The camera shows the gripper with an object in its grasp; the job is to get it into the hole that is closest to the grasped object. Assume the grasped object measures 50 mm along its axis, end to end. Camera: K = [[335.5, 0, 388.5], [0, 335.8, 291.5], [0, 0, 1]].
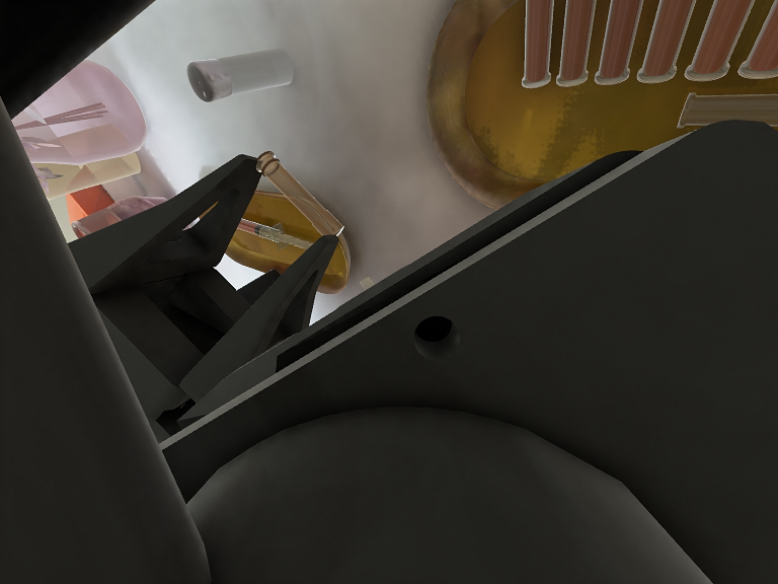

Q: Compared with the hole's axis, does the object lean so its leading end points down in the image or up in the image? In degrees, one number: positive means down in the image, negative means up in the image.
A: -16
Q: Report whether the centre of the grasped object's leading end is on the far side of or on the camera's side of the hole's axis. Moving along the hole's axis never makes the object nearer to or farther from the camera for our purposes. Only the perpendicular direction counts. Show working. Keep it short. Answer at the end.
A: Leading end at (363, 278), hole at (335, 233)
Gap along the axis ≈ 22.0 mm
Pushed straight in, it lands at (322, 240)
Its miss has a component of 5.3 px towards the camera
Scale that way ≈ 0.54 px/mm
Offset = 5.3 / 0.54 = 9.8 mm
So: camera's side
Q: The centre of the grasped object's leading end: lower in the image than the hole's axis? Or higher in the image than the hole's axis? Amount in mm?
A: 5.7 mm lower
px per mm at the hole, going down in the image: 2.4
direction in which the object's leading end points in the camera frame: [-0.52, -0.85, -0.09]
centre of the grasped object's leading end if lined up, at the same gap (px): (374, 269)
